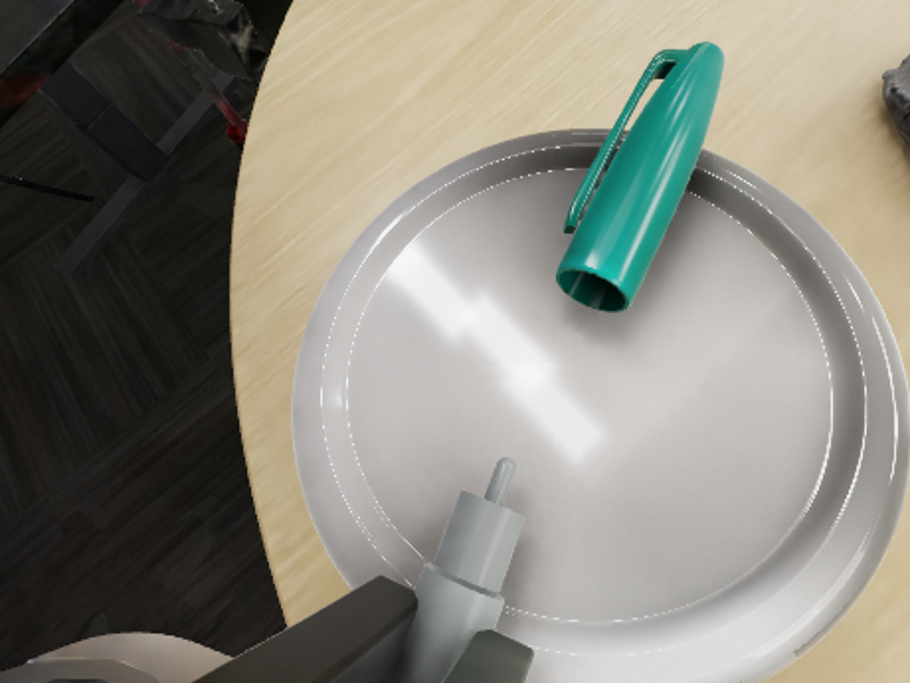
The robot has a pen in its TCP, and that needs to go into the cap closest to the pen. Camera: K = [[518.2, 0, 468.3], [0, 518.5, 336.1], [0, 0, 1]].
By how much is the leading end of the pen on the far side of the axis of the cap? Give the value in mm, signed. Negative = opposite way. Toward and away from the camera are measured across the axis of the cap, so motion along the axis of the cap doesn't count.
0
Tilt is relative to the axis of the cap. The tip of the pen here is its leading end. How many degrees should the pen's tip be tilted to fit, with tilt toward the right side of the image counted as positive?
6°
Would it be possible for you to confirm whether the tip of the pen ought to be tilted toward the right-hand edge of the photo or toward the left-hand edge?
It ought to be tilted toward the right-hand edge.
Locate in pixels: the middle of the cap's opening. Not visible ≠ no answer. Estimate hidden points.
[591, 290]
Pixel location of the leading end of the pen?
[509, 457]
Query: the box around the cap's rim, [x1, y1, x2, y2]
[559, 270, 625, 310]
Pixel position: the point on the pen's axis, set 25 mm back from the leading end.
[440, 647]
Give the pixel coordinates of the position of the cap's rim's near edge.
[598, 276]
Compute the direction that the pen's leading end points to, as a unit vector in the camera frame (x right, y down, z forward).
[0.37, -0.88, 0.31]
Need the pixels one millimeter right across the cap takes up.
6.6
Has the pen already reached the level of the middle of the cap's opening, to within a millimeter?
no
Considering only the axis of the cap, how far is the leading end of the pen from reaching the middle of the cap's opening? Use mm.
28 mm
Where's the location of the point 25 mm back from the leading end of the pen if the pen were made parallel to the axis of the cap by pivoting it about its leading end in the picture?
[422, 636]
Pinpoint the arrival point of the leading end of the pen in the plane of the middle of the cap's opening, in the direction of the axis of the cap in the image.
[590, 290]
